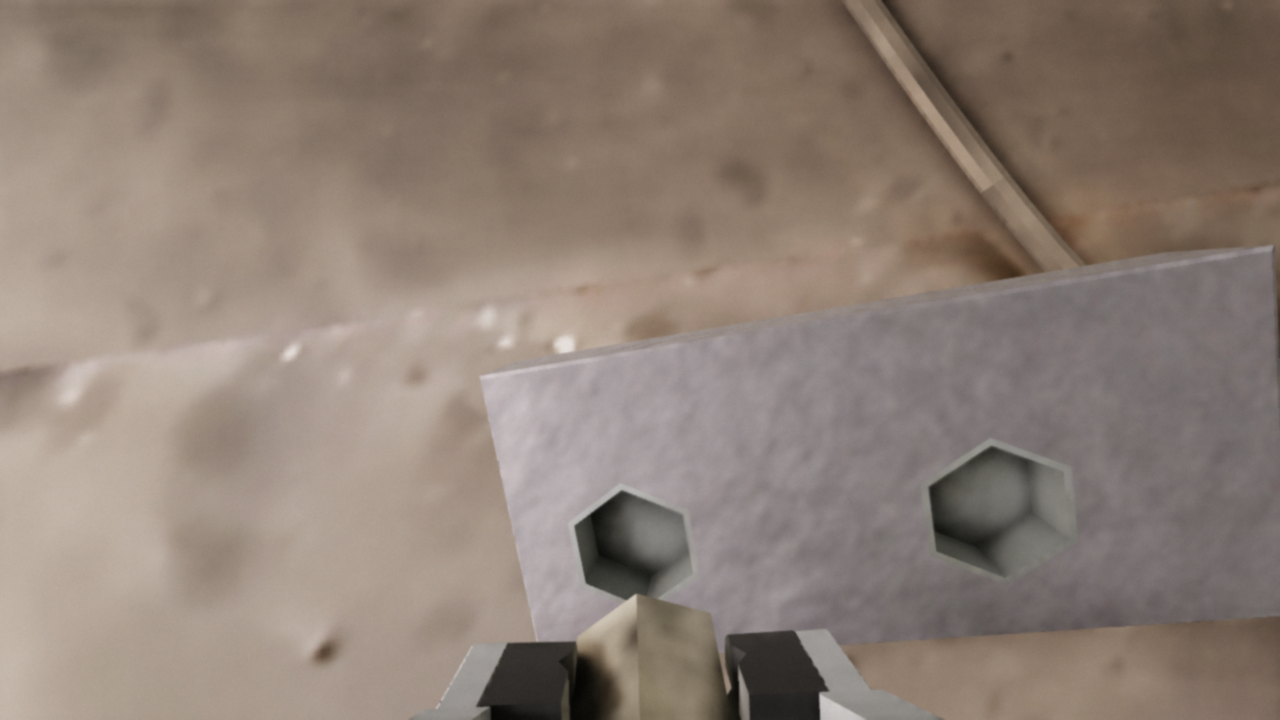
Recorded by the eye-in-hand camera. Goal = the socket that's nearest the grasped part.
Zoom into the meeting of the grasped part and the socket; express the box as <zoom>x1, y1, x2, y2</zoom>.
<zoom>470, 330, 860, 720</zoom>
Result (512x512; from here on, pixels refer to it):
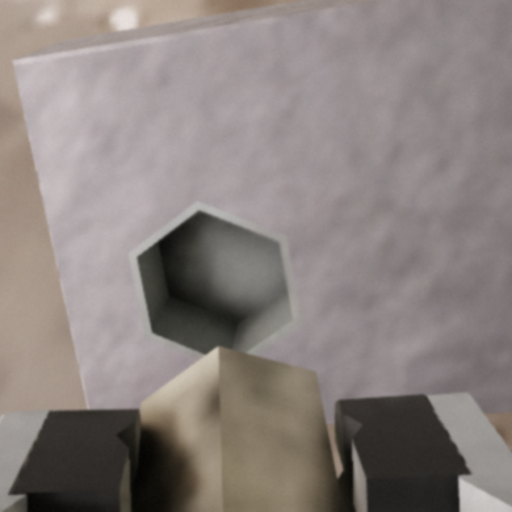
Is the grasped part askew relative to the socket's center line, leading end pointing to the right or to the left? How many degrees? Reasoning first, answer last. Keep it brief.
Leading end at [237, 426]
10 mm back along its center line: [242, 504]
If it were straight, that would be at [225, 489]
The difference has a component of 19.8 px to the right
At about 9.61 px/mm, that's 19.8 / 9.61 = 2.1 mm
Its rear end leans asin(2.1 / 10) = 12° that way, so its leading end points to the left
Answer: 12° left
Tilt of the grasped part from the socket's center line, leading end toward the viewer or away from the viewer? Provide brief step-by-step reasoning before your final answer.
Leading end at [237, 426]
10 mm back along its center line: [242, 504]
If it were straight, that would be at [225, 489]
The difference has a component of 10.8 px away from the viewer
At about 8.31 px/mm, that's 10.8 / 8.31 = 1.3 mm
Its rear end leans asin(1.3 / 10) = 7° that way, so its leading end points toward the viewer
Answer: Toward
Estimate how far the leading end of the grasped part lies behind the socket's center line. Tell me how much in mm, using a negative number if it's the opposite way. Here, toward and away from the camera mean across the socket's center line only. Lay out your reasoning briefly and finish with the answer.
Leading end at [237, 426], socket at [214, 288]
Gap along the axis ≈ 36.5 mm
Pushed straight in, it lands at [264, 281]
Its miss has a component of 21.2 px toward the viewer
Scale that way ≈ 5.45 px/mm
Offset = 21.2 / 5.45 = 3.9 mm
Answer: -3.9
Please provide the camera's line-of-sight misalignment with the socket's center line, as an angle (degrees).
29
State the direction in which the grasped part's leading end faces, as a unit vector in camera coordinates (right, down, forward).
[-0.03, -0.31, 0.95]
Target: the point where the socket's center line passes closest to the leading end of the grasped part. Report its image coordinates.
[166, 433]
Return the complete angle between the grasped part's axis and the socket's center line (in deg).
14
